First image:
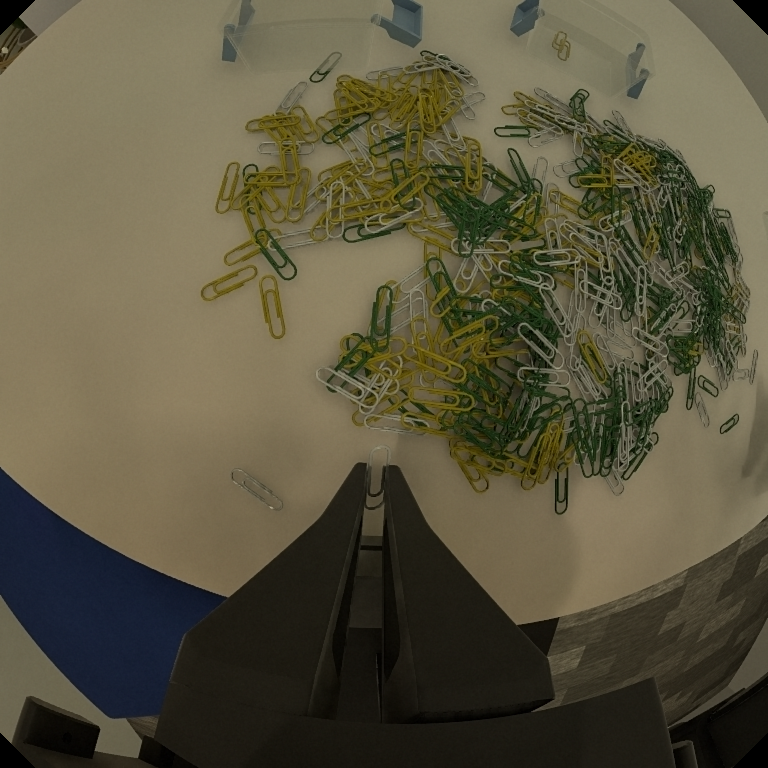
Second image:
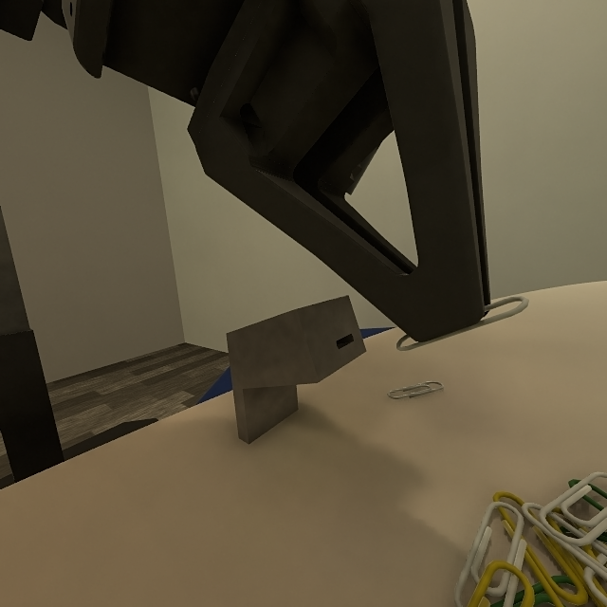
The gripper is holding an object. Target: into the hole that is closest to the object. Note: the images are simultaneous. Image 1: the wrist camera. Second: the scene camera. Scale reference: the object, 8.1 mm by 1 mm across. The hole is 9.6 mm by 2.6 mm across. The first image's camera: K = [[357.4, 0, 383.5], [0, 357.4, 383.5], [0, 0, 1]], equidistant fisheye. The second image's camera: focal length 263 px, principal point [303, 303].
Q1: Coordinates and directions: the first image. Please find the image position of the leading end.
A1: [374, 509]

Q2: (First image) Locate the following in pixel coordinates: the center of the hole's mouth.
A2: [369, 547]

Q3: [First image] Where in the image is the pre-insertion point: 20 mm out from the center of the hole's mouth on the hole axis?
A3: [372, 507]

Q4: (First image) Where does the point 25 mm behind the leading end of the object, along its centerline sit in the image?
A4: [378, 456]

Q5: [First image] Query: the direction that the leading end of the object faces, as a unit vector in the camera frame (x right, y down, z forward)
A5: [-0.07, 0.85, 0.52]

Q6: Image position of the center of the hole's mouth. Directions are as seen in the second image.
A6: [345, 341]

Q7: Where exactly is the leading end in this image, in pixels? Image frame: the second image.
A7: [396, 345]

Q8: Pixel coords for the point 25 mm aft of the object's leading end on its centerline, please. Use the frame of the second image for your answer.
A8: [503, 307]

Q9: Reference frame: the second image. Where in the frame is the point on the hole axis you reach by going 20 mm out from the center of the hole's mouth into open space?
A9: [408, 328]

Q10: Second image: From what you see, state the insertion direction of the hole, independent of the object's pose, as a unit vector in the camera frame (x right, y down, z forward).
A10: [-0.71, 0.26, 0.66]

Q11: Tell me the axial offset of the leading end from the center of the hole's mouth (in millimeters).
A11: 16 mm

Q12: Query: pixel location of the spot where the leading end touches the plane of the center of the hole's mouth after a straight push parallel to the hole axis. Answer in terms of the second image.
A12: [347, 353]

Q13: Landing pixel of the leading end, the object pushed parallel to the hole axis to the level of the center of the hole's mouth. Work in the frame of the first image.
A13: [371, 540]

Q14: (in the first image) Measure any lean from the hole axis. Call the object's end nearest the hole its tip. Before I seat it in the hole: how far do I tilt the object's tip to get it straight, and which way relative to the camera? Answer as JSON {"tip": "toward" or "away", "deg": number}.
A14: {"tip": "toward", "deg": 10}

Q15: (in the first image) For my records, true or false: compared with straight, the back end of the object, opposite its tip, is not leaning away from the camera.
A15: True

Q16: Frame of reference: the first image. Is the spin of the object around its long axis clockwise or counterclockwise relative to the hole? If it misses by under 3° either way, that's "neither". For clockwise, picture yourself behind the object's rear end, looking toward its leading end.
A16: counterclockwise

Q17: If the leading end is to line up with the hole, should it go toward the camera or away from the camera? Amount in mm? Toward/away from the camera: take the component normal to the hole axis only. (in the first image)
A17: toward, 4 mm

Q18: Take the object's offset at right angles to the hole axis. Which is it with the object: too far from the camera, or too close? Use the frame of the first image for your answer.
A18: Too far from the camera, 4 mm.

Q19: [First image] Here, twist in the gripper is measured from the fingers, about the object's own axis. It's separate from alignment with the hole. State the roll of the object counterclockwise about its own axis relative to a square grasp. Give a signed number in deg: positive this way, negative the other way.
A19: +21

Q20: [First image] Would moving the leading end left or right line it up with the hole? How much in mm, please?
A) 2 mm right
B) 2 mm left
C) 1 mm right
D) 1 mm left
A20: D

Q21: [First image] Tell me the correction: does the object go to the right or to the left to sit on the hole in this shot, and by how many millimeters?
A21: To the left, 1 millimeter

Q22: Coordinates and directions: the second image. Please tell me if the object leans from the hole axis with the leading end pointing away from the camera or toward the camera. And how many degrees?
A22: away, 1°

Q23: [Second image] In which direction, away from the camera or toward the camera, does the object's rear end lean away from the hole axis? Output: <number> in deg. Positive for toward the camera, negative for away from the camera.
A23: +1
